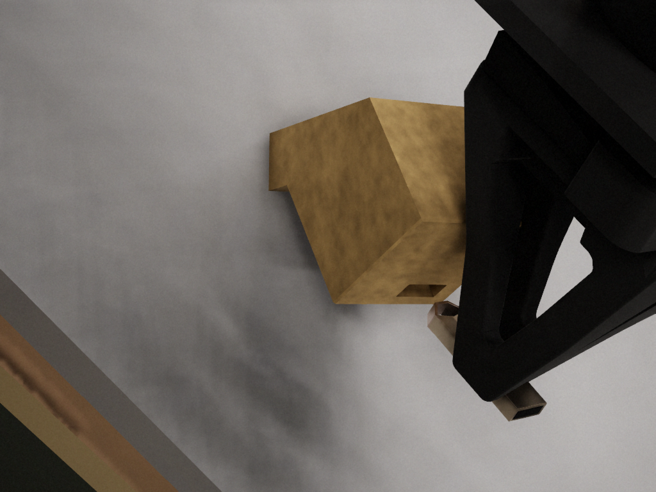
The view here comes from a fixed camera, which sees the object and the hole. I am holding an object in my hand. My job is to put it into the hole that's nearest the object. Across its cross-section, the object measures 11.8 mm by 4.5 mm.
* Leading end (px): (437, 307)
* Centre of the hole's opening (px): (421, 290)
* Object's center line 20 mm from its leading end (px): (484, 362)
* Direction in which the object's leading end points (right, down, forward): [-0.56, -0.67, 0.48]
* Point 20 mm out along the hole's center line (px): (450, 358)
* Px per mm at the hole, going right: 3.9
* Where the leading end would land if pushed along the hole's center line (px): (430, 290)
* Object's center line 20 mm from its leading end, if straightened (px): (466, 375)
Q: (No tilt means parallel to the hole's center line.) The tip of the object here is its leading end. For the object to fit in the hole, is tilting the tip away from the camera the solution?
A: No
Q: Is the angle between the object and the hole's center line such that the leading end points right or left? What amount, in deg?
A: 16 degrees left
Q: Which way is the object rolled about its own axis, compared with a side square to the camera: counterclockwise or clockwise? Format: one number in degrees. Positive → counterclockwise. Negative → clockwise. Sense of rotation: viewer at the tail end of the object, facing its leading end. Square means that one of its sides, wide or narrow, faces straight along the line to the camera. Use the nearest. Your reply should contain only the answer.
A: 35
